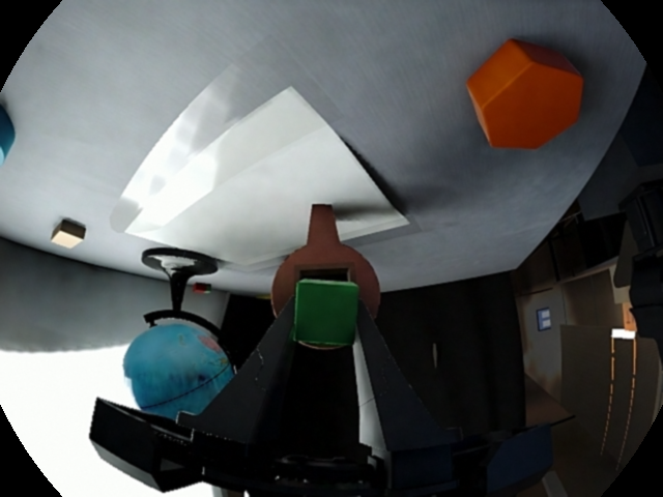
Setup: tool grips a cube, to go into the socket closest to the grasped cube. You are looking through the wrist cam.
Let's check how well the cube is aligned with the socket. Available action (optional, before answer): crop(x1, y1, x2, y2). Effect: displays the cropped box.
crop(250, 230, 390, 370)
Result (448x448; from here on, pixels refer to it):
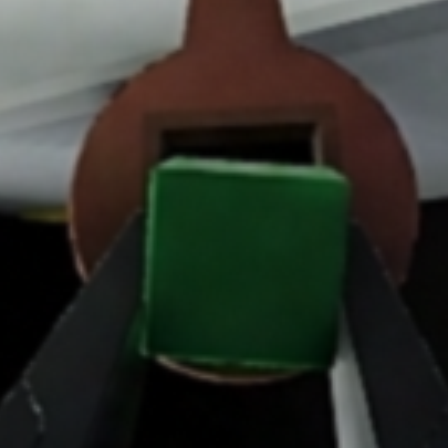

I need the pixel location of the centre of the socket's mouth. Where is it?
(243, 204)

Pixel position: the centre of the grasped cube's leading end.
(247, 241)

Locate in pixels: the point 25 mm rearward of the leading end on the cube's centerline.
(244, 269)

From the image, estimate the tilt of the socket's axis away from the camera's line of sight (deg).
7°

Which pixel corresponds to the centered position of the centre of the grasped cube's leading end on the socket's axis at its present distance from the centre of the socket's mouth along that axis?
(243, 198)

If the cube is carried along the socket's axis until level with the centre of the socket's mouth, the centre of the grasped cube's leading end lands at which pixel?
(247, 245)

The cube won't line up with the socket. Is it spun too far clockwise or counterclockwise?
It's spun 7° too far clockwise.

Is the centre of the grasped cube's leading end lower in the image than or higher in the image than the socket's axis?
Lower

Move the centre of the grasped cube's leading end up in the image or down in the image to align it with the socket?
Up

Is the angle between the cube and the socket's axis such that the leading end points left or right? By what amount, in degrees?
Right, 1°

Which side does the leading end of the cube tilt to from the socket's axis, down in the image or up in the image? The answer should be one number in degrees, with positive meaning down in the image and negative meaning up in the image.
-13

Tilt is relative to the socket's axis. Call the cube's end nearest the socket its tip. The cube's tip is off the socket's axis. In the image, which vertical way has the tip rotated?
Up
